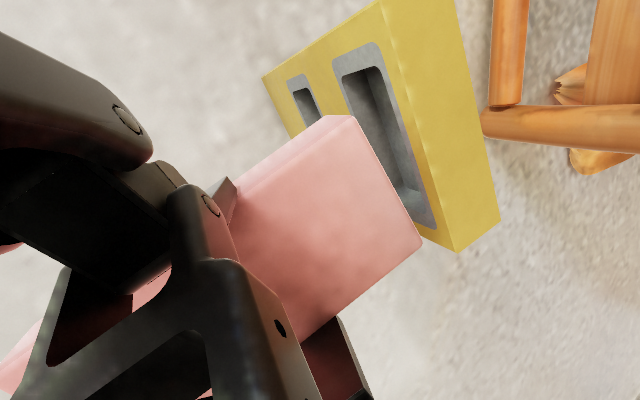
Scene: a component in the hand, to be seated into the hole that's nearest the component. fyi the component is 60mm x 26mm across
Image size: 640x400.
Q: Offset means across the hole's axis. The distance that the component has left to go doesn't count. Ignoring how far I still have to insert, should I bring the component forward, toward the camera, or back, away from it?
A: I should bring it back.

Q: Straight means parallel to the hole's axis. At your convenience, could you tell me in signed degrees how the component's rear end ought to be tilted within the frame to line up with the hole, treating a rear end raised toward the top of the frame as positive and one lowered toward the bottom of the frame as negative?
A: +5°

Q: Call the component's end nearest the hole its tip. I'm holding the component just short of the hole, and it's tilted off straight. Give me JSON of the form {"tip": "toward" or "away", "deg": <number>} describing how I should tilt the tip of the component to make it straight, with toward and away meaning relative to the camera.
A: {"tip": "away", "deg": 8}

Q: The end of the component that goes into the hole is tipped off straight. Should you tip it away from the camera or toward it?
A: away

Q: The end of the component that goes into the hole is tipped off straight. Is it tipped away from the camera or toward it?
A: toward

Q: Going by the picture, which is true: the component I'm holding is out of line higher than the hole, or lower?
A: lower

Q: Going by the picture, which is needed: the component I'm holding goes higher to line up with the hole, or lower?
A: higher
